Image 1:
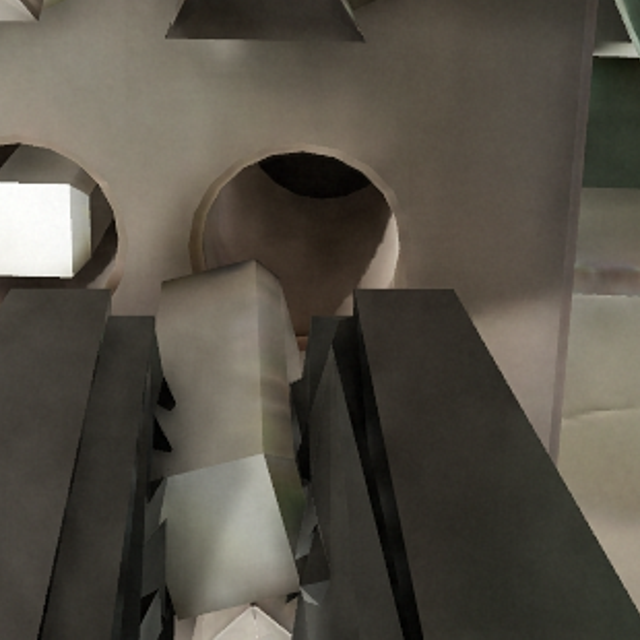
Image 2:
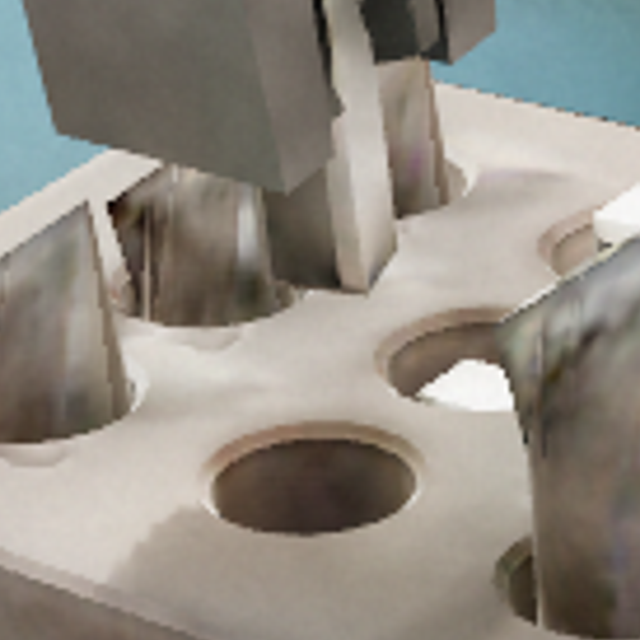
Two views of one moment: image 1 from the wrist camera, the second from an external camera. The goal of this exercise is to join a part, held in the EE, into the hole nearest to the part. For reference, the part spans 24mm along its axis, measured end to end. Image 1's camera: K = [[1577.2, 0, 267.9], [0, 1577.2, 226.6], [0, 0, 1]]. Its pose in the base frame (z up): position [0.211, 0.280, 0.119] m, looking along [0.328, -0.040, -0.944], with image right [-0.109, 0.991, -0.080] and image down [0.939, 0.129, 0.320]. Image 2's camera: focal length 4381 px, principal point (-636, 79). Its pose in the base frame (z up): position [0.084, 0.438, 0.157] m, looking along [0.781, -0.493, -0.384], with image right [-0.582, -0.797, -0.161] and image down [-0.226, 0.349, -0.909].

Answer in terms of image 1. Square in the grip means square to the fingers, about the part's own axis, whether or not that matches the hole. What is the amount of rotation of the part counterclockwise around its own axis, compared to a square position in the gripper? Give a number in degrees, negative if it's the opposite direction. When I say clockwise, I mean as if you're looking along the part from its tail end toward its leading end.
15

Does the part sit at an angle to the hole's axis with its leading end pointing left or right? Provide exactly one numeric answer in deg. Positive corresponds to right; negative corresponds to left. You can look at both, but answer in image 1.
-5

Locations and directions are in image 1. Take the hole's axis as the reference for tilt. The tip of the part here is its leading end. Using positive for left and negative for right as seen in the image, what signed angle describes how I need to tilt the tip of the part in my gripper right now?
-5°

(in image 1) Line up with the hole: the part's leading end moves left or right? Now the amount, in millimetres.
2.8 mm right

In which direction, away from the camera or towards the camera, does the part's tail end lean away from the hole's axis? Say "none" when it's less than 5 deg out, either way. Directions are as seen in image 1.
none

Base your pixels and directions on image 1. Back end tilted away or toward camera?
toward
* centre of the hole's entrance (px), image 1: (299, 249)
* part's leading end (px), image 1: (232, 319)
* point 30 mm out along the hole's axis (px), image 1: (255, 490)
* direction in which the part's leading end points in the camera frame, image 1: [-0.02, -0.29, 0.96]
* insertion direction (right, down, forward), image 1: [0.08, -0.32, 0.94]
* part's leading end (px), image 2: (328, 271)
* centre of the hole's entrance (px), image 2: (311, 477)
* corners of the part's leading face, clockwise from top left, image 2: (298, 238), (398, 249), (360, 306), (259, 293)
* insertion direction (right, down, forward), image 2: [0.16, 0.91, 0.38]
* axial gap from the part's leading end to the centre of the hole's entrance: 12.1 mm
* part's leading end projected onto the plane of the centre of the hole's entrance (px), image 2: (345, 458)
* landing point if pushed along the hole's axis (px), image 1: (253, 243)

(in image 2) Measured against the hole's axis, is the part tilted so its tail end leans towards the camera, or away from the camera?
towards

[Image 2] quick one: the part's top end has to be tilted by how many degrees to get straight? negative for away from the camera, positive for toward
-6°
